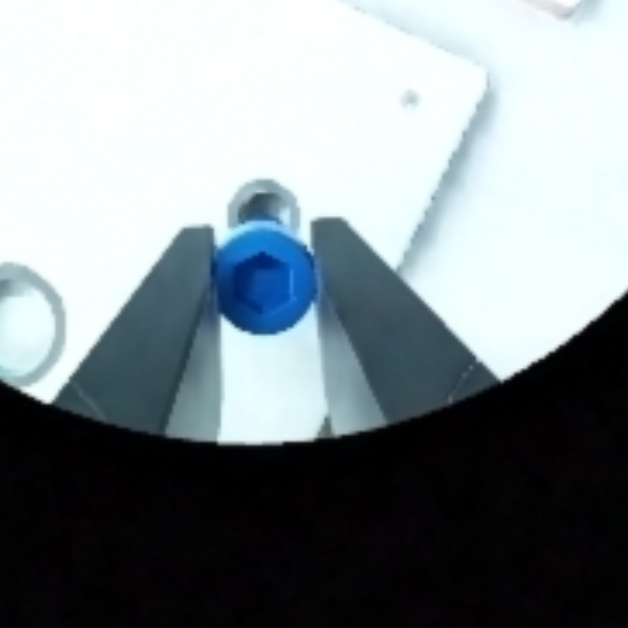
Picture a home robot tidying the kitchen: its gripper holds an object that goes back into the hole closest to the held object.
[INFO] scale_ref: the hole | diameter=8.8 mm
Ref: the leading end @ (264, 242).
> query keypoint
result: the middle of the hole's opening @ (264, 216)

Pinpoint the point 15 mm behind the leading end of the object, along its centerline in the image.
(263, 259)
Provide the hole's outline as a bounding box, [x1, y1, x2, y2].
[238, 191, 289, 242]
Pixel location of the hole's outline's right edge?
(289, 216)
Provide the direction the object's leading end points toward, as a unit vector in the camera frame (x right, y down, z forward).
[0.05, -0.02, 1.00]
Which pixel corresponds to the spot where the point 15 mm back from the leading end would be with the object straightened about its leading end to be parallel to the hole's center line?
(256, 247)
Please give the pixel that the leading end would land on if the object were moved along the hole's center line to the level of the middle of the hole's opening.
(273, 237)
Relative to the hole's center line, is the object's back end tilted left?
no
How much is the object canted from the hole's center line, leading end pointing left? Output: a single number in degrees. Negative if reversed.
3
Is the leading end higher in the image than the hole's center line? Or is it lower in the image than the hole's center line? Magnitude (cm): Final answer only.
0.35 cm lower
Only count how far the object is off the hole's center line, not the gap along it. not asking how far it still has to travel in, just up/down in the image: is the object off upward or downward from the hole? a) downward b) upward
a
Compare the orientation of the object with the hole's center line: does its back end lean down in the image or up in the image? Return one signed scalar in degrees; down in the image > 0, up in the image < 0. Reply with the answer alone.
7
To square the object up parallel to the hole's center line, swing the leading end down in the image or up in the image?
down
